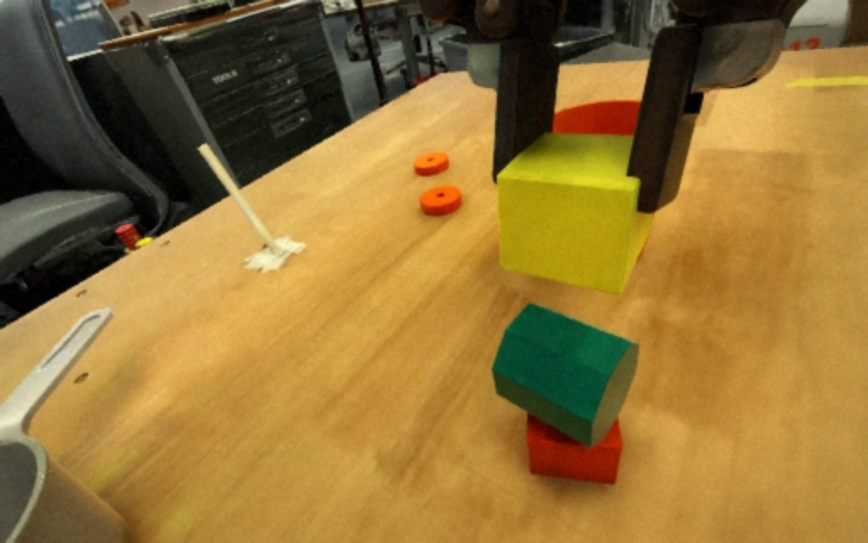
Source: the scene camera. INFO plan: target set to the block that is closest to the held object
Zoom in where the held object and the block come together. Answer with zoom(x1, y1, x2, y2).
zoom(430, 110, 740, 420)
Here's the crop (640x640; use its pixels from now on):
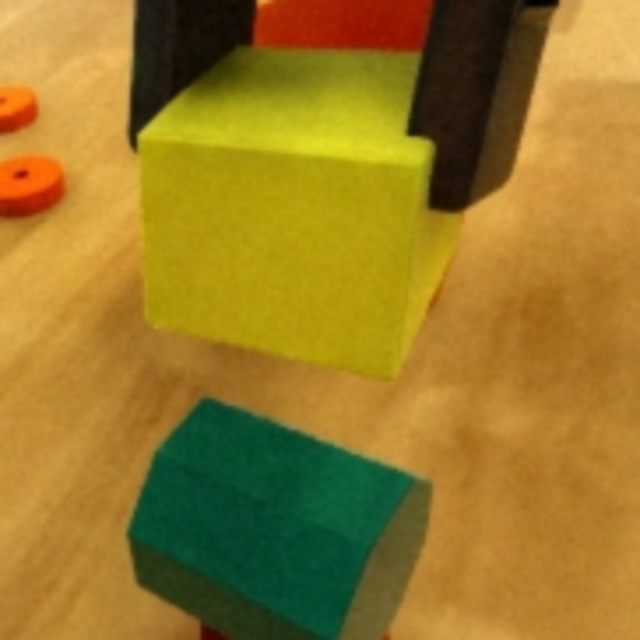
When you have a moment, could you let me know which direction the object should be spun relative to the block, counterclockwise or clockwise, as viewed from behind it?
Clockwise
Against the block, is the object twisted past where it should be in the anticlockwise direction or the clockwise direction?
anticlockwise
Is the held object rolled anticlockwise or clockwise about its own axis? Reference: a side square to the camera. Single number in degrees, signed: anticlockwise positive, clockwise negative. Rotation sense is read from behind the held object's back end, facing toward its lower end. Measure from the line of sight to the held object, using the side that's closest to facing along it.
-20
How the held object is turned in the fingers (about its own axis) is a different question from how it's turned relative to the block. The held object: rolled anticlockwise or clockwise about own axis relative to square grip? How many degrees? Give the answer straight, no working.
6° anticlockwise
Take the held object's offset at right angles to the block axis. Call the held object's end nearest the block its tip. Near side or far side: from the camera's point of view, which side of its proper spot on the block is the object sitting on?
Far side
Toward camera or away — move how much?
3.3 mm toward the camera.
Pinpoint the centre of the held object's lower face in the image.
(299, 290)
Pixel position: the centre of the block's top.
(277, 461)
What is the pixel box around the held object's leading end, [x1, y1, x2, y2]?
[143, 218, 457, 387]
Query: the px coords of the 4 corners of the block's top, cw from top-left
(205, 391), (417, 475), (368, 550), (151, 449)
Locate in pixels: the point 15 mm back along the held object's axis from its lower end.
(299, 200)
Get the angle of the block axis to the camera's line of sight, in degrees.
42
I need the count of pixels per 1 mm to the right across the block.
6.4
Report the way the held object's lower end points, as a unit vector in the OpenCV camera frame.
[0.21, 0.77, 0.60]
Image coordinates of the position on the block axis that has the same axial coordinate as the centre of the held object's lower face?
(275, 304)
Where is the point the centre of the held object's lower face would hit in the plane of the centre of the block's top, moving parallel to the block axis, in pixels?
(298, 447)
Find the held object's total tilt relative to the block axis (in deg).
0
